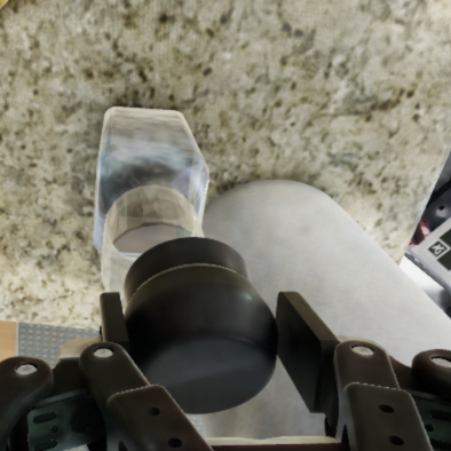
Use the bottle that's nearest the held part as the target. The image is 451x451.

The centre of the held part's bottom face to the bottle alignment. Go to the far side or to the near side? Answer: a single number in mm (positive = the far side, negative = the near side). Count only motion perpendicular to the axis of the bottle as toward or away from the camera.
-3
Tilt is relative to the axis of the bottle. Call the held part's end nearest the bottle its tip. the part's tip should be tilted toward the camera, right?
no
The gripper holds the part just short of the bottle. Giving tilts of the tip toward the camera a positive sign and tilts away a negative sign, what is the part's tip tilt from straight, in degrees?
+11°
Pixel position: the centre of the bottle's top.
(156, 274)
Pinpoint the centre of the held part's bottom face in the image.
(185, 285)
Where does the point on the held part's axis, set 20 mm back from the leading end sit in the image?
(194, 324)
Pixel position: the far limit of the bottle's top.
(164, 317)
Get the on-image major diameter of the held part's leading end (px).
126
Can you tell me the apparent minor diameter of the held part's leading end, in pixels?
89
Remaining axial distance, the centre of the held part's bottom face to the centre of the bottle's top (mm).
6 mm
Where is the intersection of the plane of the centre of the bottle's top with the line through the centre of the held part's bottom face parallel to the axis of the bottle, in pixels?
(184, 276)
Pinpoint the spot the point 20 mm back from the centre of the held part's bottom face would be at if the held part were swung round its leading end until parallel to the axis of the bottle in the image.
(192, 316)
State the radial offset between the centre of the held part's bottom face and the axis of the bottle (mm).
11
